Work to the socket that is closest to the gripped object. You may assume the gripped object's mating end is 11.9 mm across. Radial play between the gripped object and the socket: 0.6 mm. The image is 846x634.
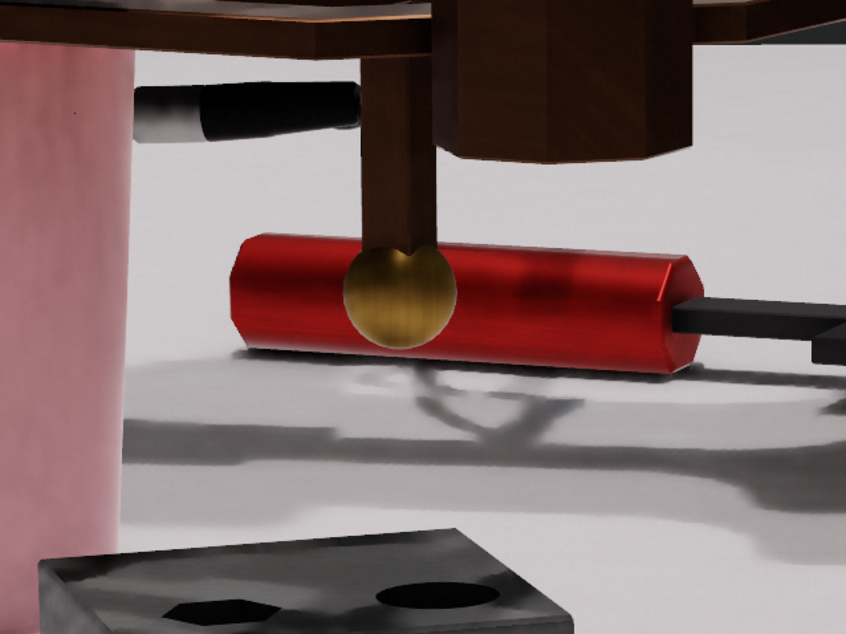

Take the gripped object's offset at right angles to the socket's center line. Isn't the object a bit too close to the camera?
Yes

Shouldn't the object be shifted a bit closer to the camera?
No

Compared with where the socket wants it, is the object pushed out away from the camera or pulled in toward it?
Pulled in

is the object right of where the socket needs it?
no

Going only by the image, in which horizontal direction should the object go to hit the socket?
Rightward

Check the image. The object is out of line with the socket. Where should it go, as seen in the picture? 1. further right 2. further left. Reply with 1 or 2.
1
